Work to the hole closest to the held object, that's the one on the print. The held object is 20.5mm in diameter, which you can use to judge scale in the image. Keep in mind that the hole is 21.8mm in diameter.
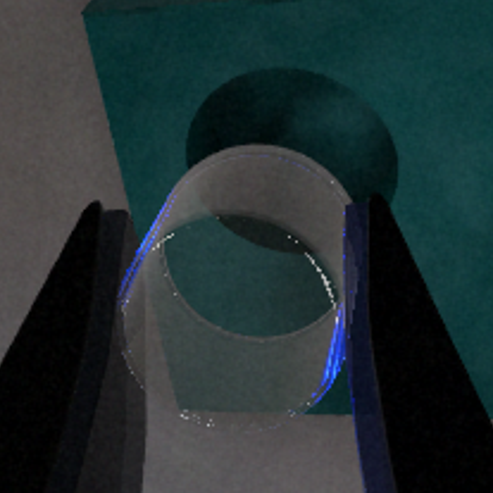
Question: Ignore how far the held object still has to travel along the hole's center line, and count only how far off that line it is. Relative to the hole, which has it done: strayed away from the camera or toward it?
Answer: away

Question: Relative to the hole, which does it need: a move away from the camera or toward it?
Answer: toward

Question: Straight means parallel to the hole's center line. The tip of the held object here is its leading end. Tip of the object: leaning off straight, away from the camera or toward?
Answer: Away

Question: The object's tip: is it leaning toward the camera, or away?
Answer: away

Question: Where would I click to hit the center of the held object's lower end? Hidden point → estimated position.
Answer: [259, 245]

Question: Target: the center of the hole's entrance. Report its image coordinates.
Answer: [290, 164]

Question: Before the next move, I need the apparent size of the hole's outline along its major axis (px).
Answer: 215 px

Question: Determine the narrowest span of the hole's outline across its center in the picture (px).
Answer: 181 px

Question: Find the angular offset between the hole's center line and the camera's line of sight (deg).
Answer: 32 deg

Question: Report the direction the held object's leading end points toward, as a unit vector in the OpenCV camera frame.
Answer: [0.15, -0.23, 0.96]

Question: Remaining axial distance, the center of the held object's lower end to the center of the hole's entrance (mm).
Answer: 6.4 mm

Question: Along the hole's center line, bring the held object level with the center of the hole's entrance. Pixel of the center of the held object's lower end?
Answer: [271, 210]

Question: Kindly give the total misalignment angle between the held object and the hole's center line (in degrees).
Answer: 20 deg
